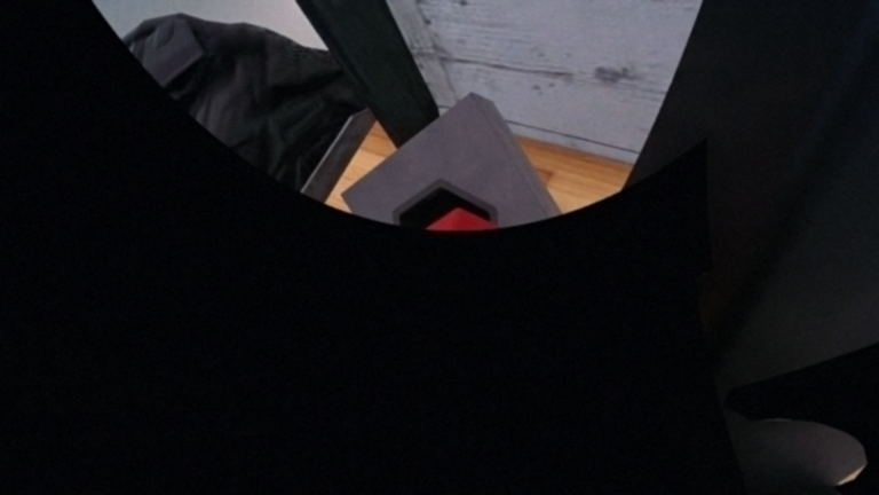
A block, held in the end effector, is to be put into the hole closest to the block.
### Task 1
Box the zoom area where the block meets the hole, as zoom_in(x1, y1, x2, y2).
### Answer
zoom_in(330, 100, 620, 390)
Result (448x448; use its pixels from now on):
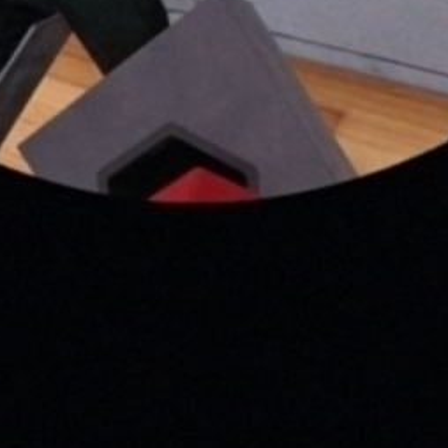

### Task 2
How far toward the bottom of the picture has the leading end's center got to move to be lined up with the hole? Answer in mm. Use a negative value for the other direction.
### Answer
-3.3

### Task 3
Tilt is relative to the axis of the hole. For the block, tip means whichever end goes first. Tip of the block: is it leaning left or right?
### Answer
Left.

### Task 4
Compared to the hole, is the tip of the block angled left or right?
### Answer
Left.
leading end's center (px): (204, 250)
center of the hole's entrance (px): (177, 218)
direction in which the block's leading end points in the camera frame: [0.09, -0.29, 0.95]
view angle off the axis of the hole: 23°
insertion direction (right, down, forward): [0.32, -0.24, 0.91]
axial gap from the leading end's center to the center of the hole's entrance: 16.6 mm
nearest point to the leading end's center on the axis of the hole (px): (156, 233)
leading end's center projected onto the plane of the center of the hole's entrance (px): (221, 233)
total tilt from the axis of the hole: 14°
